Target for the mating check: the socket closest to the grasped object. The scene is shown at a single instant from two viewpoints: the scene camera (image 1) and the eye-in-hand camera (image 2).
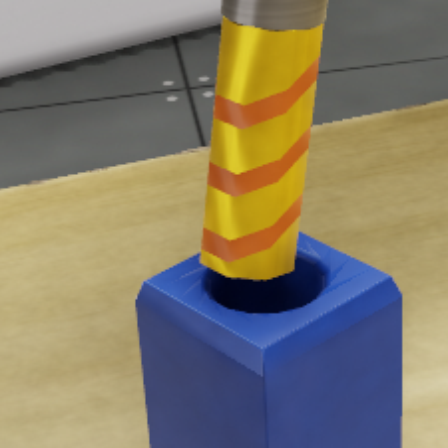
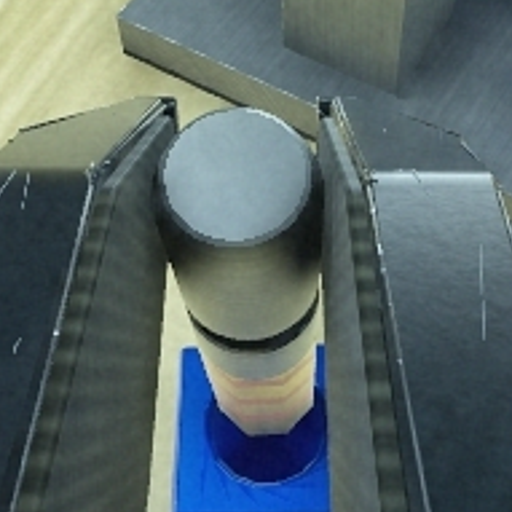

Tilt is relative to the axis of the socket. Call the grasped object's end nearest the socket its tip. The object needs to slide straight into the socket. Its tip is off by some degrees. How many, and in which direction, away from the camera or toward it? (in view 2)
11 degrees, away from the camera.
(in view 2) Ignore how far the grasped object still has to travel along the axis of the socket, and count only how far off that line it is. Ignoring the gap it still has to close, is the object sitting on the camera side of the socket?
No
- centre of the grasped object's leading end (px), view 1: (246, 260)
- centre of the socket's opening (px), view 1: (265, 278)
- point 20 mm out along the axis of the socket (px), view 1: (258, 137)
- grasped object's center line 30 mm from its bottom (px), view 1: (271, 25)
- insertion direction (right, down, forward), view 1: [0.12, 0.84, 0.53]
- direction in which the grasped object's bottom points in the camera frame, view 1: [-0.04, 0.90, 0.42]
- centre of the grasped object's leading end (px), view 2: (266, 388)
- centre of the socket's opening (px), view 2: (267, 424)
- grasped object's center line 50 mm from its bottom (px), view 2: (246, 254)
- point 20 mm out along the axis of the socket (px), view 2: (261, 355)
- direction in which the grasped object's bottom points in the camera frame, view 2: [0.00, 0.40, 0.92]
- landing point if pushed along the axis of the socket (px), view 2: (267, 401)
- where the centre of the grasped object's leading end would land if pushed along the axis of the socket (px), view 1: (248, 288)
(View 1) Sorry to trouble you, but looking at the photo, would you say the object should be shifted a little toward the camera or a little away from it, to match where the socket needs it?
away
